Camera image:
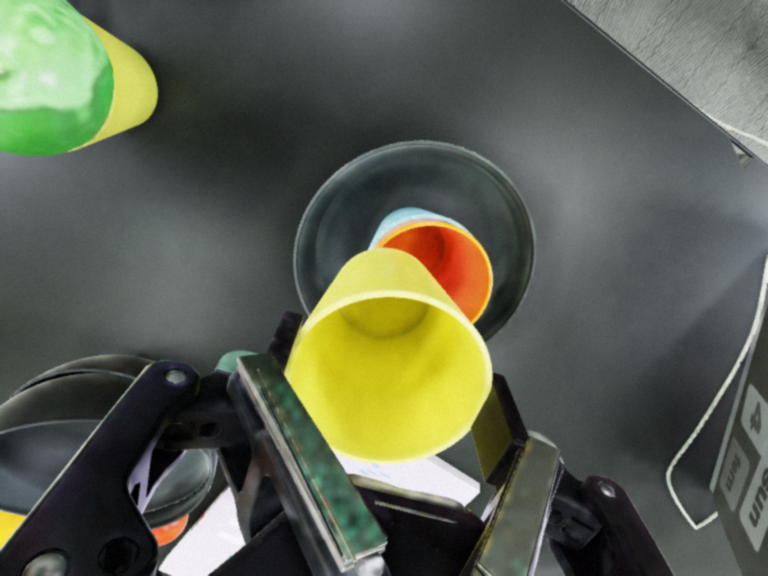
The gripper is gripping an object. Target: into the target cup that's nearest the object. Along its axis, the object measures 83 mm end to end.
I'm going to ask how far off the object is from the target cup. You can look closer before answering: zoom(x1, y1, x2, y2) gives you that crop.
zoom(180, 50, 600, 470)
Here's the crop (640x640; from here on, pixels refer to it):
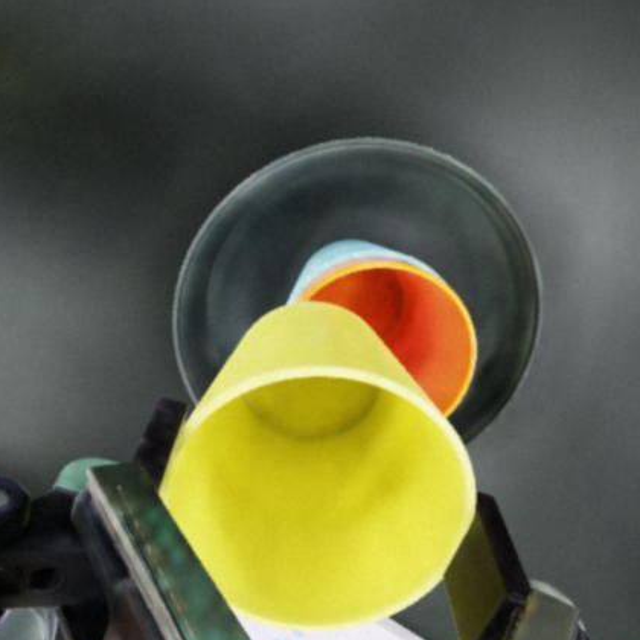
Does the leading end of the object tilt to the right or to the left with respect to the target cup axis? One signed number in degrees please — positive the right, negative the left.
+2.4
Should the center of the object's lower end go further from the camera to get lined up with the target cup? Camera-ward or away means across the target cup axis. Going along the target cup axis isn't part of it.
Yes
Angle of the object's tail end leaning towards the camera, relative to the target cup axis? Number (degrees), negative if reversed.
-1.4
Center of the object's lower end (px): [310, 372]
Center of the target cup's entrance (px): [377, 360]
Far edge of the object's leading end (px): [329, 436]
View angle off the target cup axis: 23.1 degrees
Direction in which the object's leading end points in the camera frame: [-0.02, -0.40, 0.92]
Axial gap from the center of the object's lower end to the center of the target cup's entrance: 17.9 mm
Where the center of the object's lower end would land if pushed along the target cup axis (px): [307, 354]
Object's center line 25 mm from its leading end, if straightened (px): [314, 401]
